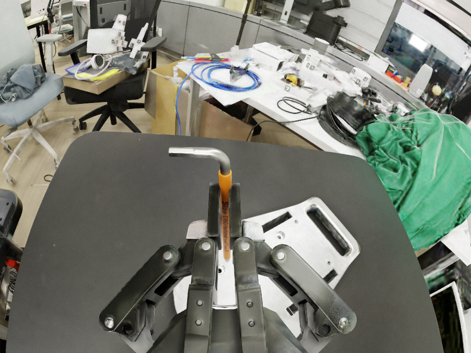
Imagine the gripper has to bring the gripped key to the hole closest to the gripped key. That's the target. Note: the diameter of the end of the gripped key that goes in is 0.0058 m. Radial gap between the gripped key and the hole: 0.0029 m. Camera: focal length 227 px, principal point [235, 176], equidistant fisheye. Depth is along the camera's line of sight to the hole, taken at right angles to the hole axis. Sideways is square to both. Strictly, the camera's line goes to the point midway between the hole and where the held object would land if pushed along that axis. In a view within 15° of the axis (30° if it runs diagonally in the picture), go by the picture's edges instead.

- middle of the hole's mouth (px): [220, 269]
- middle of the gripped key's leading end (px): [227, 260]
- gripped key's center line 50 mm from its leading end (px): [226, 241]
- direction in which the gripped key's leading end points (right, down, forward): [-0.02, 0.67, 0.74]
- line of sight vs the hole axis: 20 deg
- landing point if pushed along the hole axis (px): [223, 269]

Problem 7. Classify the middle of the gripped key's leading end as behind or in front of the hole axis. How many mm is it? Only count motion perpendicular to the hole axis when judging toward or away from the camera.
behind, 1.9 mm

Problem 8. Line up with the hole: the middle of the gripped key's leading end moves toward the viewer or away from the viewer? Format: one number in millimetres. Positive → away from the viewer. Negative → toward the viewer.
-1.9

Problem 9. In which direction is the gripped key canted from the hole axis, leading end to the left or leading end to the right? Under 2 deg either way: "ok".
right

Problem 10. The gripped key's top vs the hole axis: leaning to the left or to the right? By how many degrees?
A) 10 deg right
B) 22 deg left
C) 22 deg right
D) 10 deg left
D
